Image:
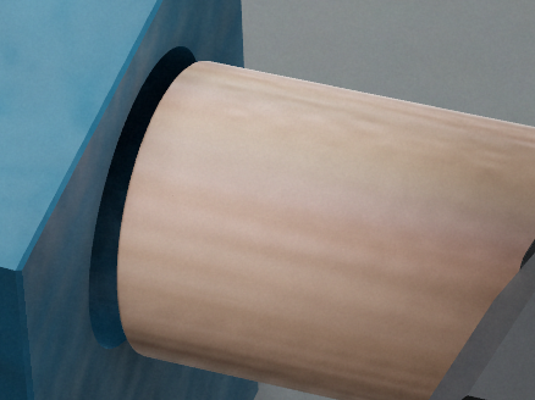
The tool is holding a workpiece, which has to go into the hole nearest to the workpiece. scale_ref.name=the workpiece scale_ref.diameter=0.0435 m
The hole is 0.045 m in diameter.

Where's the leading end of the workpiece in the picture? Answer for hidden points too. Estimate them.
[175, 208]

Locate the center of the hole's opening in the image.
[146, 197]

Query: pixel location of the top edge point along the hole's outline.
[185, 46]

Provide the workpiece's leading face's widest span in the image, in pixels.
300 px

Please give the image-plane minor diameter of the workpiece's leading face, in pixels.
99 px

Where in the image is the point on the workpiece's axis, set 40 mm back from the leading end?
[436, 264]

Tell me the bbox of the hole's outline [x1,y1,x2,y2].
[88, 46, 201, 348]

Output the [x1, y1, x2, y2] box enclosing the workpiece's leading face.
[115, 60, 231, 355]

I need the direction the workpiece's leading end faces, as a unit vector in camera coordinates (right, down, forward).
[-0.91, -0.19, 0.36]

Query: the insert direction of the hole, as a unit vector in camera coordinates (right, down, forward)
[-0.93, -0.23, 0.29]

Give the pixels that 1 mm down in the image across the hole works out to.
6.9

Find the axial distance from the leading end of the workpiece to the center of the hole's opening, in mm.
5 mm

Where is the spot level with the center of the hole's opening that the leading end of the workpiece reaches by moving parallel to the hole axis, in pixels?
[145, 200]

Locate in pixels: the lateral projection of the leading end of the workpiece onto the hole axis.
[175, 205]

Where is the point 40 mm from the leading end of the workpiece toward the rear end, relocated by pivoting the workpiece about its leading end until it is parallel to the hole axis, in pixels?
[439, 276]

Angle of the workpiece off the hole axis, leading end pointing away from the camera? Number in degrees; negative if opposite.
4

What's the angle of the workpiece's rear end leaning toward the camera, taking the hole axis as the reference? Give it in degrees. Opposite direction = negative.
4

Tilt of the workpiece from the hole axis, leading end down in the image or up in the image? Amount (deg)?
Down, 2 degrees

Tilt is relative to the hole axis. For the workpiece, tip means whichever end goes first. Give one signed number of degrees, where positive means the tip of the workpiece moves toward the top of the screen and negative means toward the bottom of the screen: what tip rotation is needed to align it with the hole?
2

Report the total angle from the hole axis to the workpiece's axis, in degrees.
5 degrees
